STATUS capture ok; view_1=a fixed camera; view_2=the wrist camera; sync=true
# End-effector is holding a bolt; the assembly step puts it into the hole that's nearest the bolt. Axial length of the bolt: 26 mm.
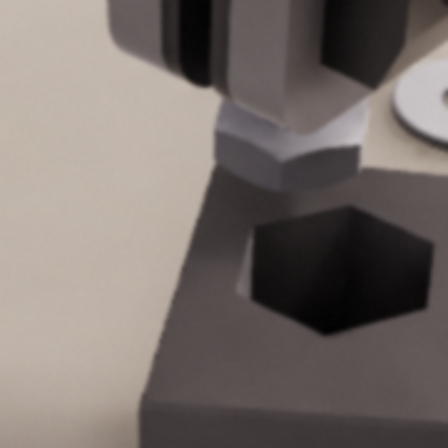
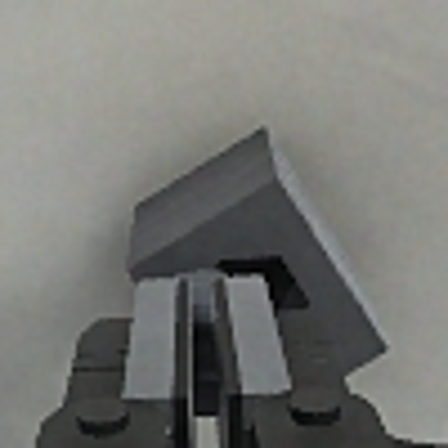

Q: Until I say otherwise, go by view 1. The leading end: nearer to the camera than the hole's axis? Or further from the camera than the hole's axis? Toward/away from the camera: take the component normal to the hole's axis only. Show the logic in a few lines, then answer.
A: View 1: leading end at (292, 147), hole at (338, 267)
View 2: leading end at (201, 310), hole at (251, 306)
Let g be the gap along the axis, d the offset away from view 1's camera, and s the offset to the right in view 1
s ≈ -4.3 mm
In view 1 it looks 9.9 mm out along the axis: 0.76 g + 0.65 d + 0.01 s = 9.9
In view 2 it looks -0.4 mm out along the axis: 0.37 g - 0.8 d - 0.47 s = -0.4
Solving: g = 7.5 mm, d = 6.5 mm
Final answer: further
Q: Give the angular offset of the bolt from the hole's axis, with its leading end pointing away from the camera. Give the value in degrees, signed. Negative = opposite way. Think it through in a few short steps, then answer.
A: If it were straight, the bolt would be seen about 53° from end-on
It's seen about 52° from end-on
Its tail end leans 53 - 52 = 1° nearer to the camera, so its leading end points further from the camera
Final answer: +1
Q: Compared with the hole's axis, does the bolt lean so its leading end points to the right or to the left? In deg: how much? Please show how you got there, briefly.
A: Leading end at (292, 147)
10 mm back along its center line: (296, 50)
If it were straight, that would be at (297, 49)
The difference has a component of 0.5 px to the left
At about 12.89 px/mm, that's 0.5 / 12.89 = 0.0 mm
Its tail end leans asin(0.0 / 10) = 0° that way
Final answer: 0 degrees
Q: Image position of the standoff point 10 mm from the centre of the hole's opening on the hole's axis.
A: (344, 173)
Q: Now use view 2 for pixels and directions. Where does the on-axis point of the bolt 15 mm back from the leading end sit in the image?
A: (204, 356)
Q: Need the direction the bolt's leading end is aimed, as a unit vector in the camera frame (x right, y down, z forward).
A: [-0.06, -0.26, 0.96]
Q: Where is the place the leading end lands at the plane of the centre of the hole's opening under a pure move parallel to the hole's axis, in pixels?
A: (201, 290)
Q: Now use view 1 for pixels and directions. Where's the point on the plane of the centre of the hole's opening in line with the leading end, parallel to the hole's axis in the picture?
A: (289, 217)
